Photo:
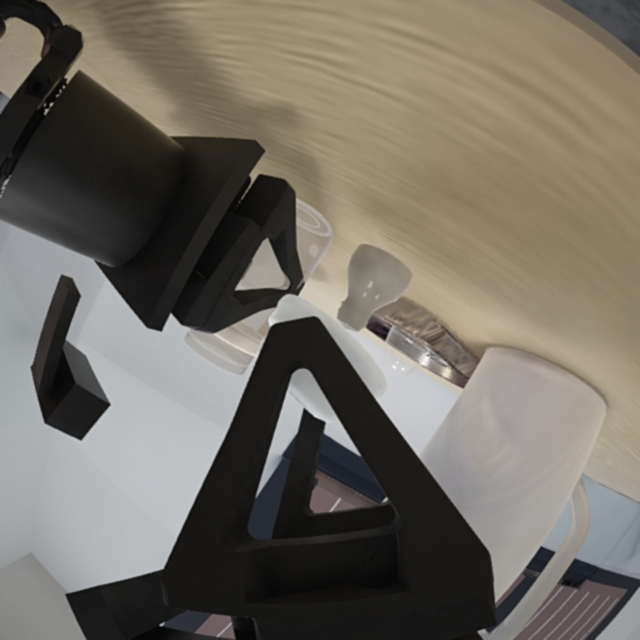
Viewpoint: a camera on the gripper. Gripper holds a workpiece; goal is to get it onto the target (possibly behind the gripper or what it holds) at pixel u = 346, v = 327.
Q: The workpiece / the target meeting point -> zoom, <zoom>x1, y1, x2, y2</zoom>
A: <zoom>230, 210, 460, 440</zoom>
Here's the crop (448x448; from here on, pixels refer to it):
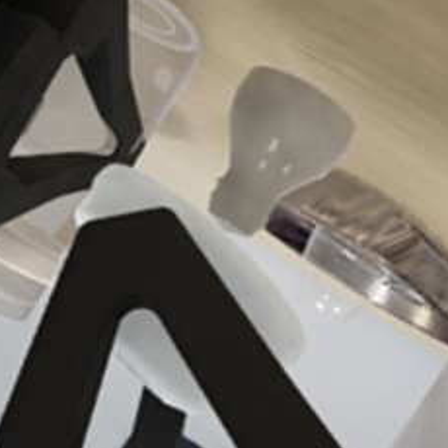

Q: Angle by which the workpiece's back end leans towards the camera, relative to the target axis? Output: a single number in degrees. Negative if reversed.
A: 14
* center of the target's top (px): [226, 228]
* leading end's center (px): [203, 264]
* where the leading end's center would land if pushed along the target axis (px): [226, 226]
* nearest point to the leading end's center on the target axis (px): [204, 264]
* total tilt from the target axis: 18°
